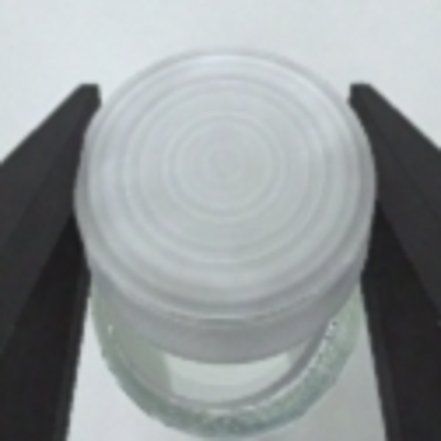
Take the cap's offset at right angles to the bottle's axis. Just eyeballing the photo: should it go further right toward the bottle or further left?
It should go further left.
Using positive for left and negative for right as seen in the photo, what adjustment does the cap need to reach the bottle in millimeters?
+2.7 mm
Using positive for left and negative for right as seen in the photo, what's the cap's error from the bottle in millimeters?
-2.7 mm
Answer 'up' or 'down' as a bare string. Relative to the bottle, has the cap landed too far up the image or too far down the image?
up
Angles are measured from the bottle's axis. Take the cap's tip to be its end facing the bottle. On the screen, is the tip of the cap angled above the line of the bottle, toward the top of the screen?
No
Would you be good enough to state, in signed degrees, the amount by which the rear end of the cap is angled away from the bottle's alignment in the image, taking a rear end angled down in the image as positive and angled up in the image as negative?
-21°
